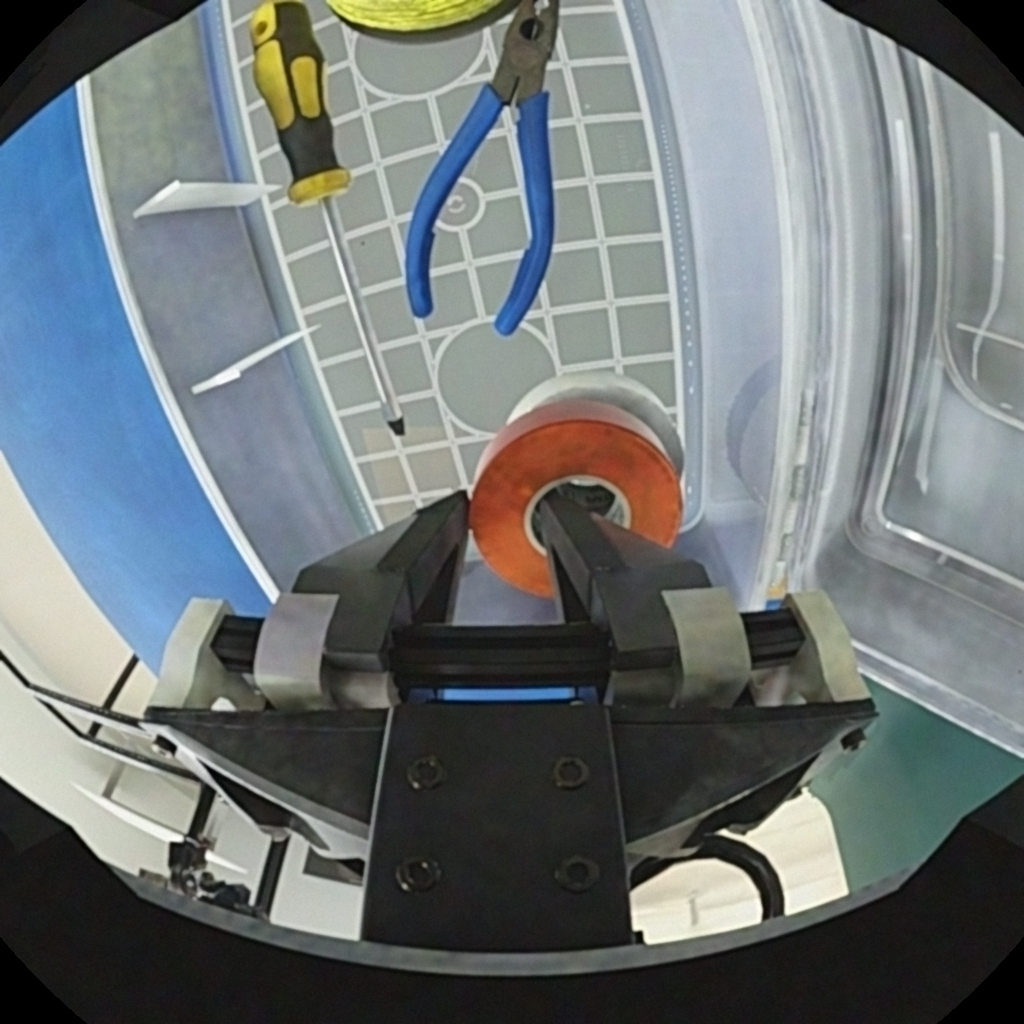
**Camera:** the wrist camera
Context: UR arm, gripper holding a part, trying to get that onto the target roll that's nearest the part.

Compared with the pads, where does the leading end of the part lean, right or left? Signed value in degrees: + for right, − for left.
3
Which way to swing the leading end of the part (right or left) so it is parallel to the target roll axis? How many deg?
1 degree right
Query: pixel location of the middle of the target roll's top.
(593, 473)
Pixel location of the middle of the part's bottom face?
(574, 493)
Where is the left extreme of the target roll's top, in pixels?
(500, 488)
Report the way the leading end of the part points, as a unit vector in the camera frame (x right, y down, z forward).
[0.04, -0.56, 0.83]
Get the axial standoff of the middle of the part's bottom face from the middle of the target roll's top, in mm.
11.3
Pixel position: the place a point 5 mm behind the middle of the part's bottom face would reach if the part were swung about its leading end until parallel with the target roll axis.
(574, 500)
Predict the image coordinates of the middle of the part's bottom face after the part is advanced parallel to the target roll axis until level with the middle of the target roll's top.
(572, 477)
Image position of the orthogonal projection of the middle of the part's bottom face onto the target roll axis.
(596, 489)
